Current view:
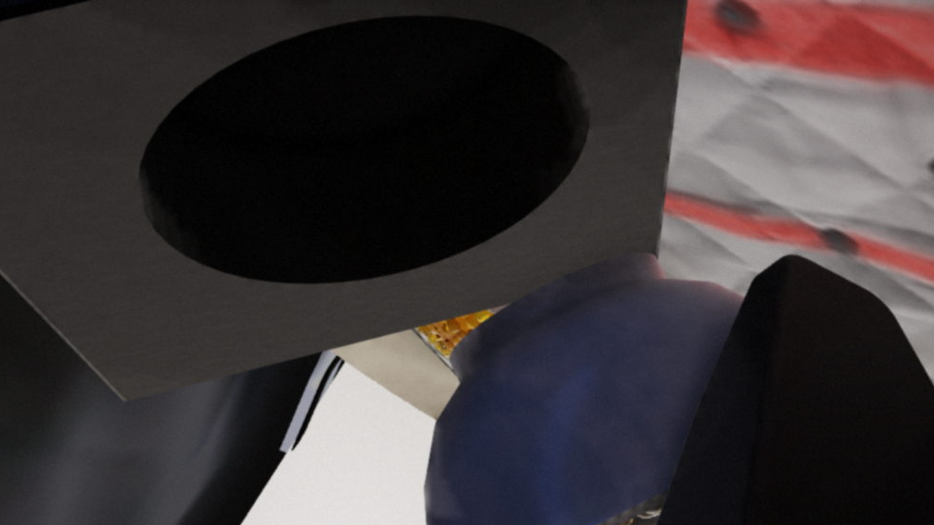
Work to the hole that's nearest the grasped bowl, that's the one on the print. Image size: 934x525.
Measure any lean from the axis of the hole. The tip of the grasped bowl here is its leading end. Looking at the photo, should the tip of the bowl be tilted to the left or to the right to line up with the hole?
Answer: To the right.

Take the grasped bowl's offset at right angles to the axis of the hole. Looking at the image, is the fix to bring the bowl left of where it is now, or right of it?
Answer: The fix is to bring it left.

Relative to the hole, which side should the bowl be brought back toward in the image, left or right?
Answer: Left

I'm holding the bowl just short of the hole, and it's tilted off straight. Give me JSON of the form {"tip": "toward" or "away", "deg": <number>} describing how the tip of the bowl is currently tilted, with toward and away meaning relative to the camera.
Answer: {"tip": "toward", "deg": 11}

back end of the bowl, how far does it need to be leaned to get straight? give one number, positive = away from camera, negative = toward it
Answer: -11°

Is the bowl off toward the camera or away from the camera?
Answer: away from the camera

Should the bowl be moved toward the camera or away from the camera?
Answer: toward the camera
